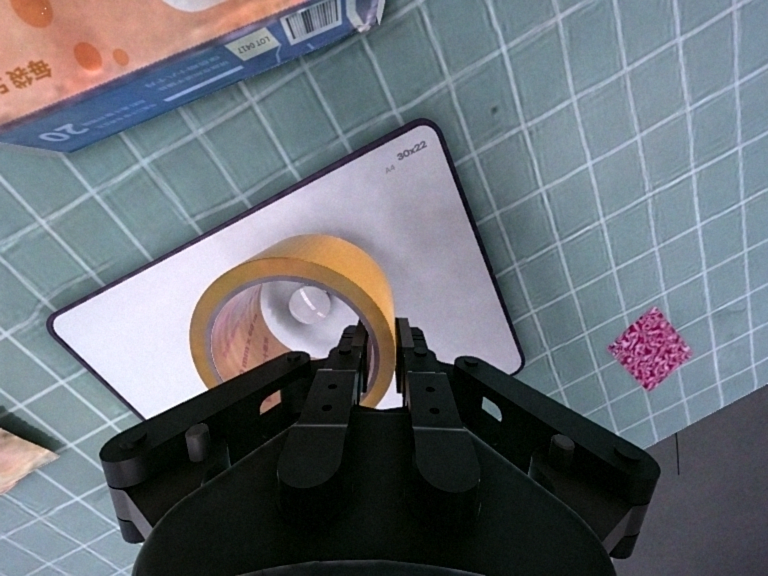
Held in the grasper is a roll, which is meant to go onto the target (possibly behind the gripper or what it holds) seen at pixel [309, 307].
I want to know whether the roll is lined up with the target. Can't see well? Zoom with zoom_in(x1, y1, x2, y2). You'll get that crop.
zoom_in(230, 200, 450, 420)
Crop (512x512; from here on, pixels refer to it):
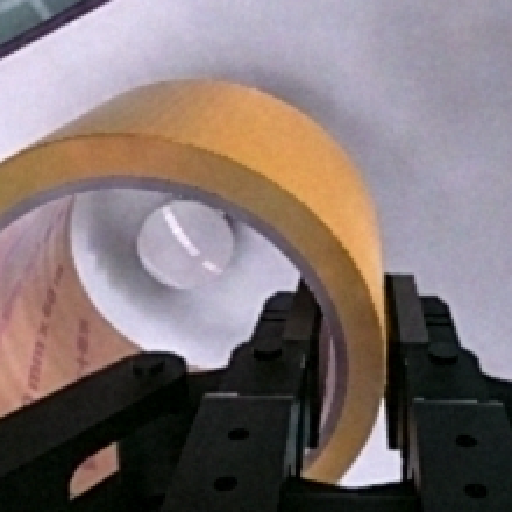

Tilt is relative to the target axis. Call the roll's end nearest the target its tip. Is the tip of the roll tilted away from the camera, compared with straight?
No

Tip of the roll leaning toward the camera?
Yes

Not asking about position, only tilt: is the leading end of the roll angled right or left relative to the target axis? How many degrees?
7° right

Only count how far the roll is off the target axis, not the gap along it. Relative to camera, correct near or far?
Far
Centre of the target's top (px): [184, 249]
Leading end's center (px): [207, 251]
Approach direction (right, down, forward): [-0.13, -0.32, 0.94]
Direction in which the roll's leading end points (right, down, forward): [0.01, -0.35, 0.94]
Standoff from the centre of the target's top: 20.3 mm
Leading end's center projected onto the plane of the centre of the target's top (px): [213, 225]
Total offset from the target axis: 11.5 mm
